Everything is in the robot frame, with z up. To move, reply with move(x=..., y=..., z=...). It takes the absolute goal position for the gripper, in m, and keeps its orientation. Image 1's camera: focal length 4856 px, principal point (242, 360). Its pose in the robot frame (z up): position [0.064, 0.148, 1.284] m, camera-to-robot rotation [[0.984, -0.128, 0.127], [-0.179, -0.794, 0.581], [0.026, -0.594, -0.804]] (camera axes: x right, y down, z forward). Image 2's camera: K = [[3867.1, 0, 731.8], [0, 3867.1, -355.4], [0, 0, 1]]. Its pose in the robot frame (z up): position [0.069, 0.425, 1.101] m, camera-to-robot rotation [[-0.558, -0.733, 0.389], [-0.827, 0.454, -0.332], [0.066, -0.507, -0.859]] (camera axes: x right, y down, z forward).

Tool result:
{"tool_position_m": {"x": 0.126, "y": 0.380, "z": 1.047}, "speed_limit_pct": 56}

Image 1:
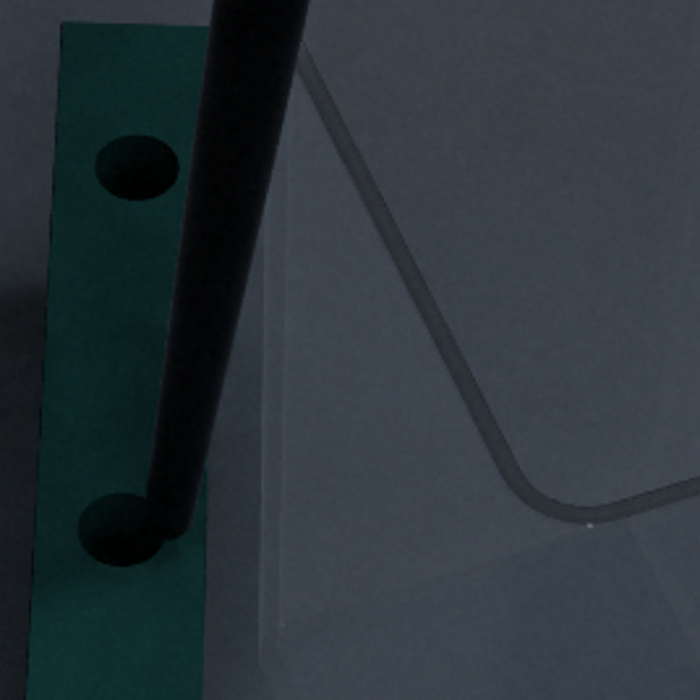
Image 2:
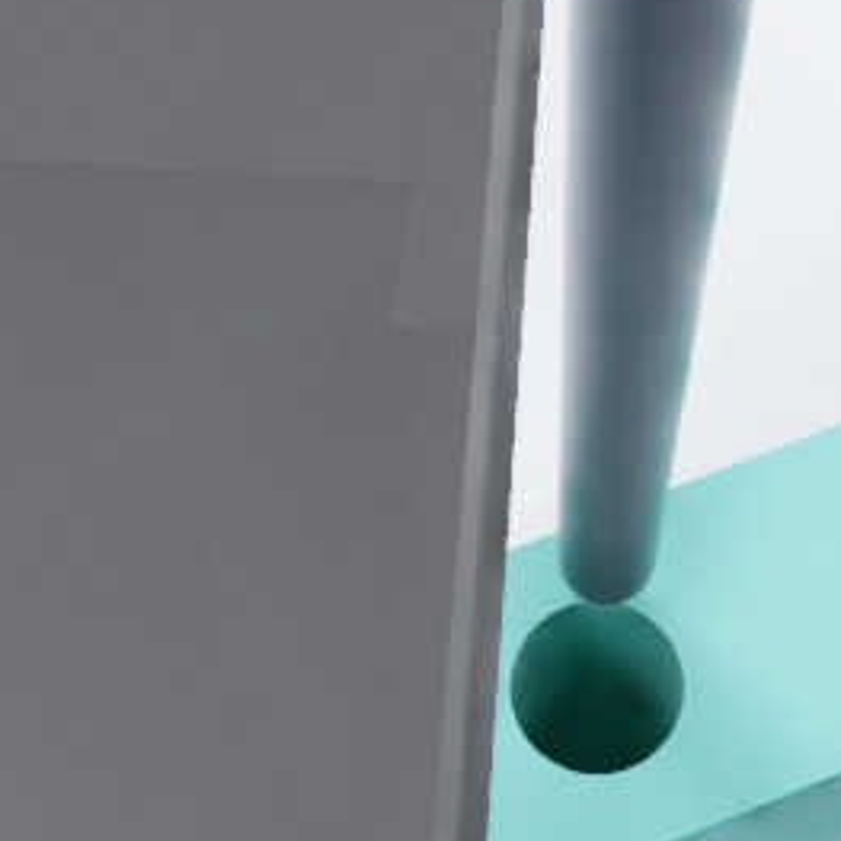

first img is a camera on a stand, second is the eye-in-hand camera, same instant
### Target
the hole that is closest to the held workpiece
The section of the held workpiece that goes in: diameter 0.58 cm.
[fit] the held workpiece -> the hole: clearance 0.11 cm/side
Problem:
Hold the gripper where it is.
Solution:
move(x=0.126, y=0.380, z=1.047)
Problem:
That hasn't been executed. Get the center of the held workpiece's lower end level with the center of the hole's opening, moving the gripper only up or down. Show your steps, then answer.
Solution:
Now at {"x": 0.126, "y": 0.380, "z": 1.047}
Move by {"x": 0.000, "y": 0.000, "z": -0.003}
x: 0.126 + 0.000 = 0.126
y: 0.380 + 0.000 = 0.380
z: 1.047 - 0.003 = 1.044
Final answer: move(x=0.126, y=0.380, z=1.044)
